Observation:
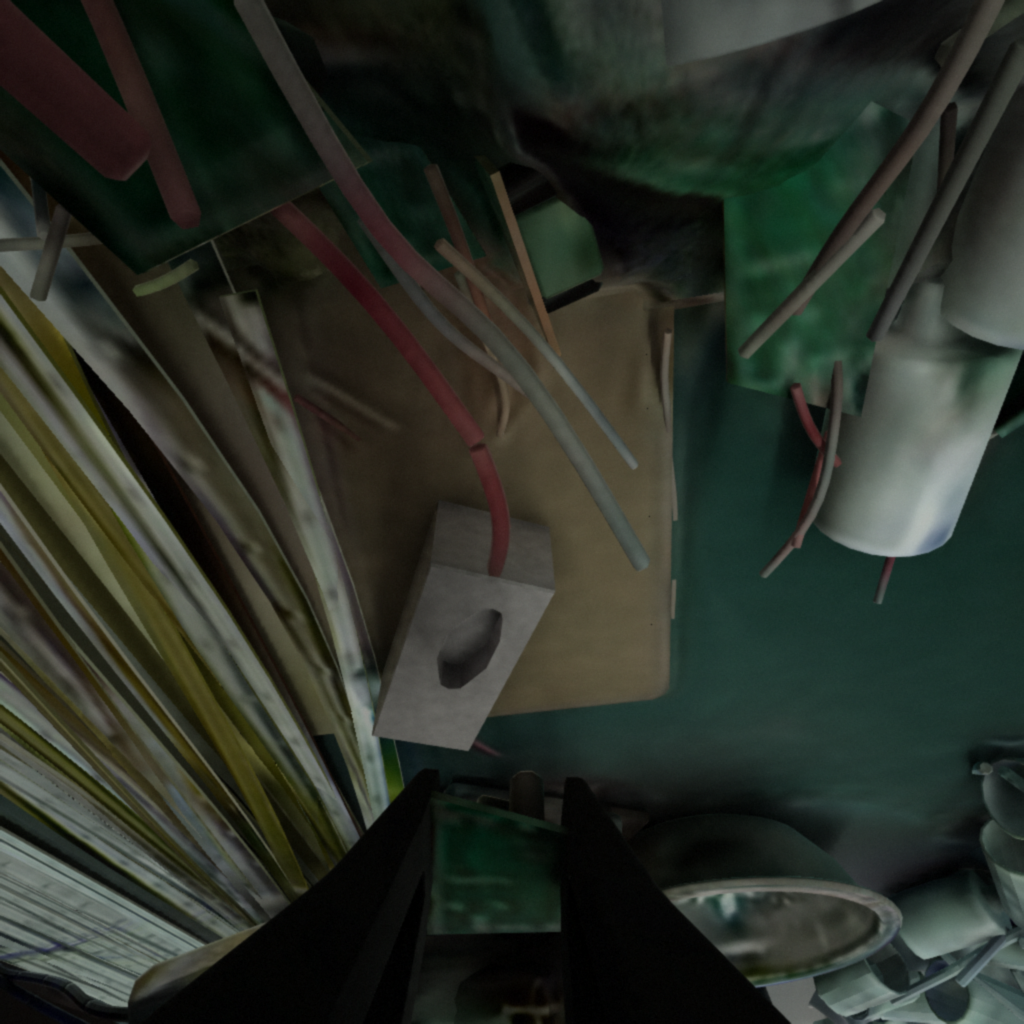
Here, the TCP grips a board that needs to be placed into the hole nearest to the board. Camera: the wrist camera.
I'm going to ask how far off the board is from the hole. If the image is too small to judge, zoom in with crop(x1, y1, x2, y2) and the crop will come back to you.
crop(280, 570, 710, 1000)
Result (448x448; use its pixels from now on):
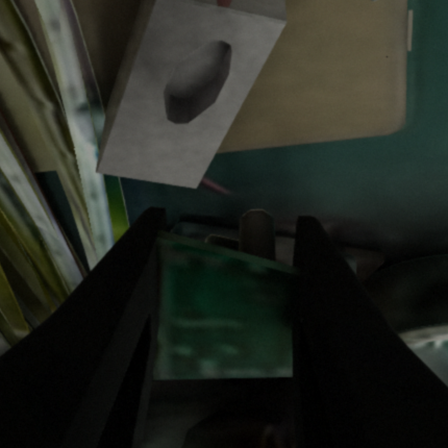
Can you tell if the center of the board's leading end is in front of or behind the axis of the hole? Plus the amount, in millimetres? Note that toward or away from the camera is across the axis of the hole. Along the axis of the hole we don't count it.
3 mm in front
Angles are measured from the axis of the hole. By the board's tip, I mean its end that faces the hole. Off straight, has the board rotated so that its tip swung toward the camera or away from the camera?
Away from the camera
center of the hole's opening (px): (195, 84)
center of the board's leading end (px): (228, 256)
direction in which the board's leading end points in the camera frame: [-0.03, -0.51, 0.86]
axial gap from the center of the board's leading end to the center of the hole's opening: 38 mm
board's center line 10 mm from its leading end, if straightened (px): (228, 321)
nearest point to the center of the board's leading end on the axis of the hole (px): (186, 263)
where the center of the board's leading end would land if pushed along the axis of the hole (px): (228, 77)
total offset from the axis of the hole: 8 mm
